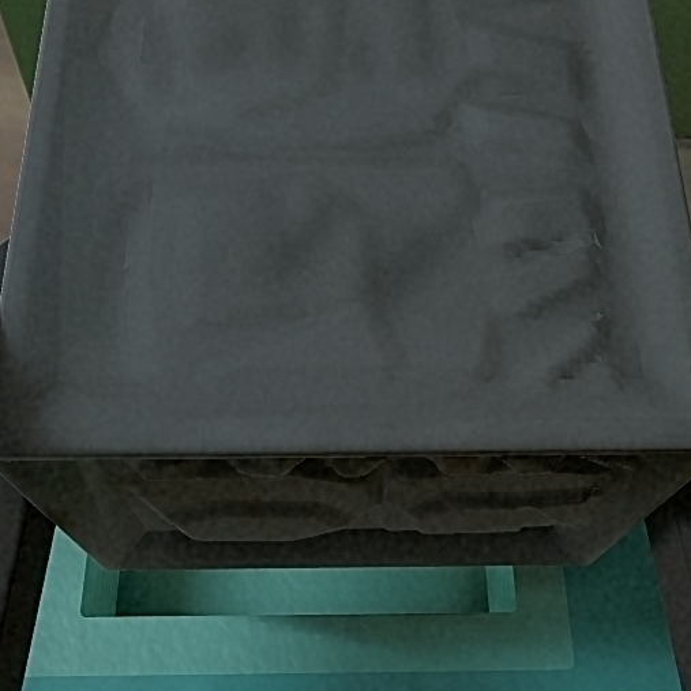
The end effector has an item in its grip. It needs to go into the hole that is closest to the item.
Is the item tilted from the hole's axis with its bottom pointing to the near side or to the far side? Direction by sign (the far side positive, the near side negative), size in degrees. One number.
+6
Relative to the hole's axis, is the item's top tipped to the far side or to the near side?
near side
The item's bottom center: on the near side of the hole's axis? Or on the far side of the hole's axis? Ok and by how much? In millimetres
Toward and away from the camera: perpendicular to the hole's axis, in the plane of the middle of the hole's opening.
near side, 0.5 mm
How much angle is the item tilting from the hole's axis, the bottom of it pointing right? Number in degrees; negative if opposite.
0
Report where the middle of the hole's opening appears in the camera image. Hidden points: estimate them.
(301, 400)
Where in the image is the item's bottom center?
(345, 328)
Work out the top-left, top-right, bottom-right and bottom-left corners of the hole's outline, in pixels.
(126, 227), (479, 226), (517, 612), (79, 617)
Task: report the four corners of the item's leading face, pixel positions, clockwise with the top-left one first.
(143, 135), (542, 132), (592, 565), (102, 571)
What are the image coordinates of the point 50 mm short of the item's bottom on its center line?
(350, 136)
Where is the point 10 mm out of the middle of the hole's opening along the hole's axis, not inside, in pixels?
(300, 372)
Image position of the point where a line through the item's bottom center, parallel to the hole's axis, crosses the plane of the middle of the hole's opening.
(343, 403)
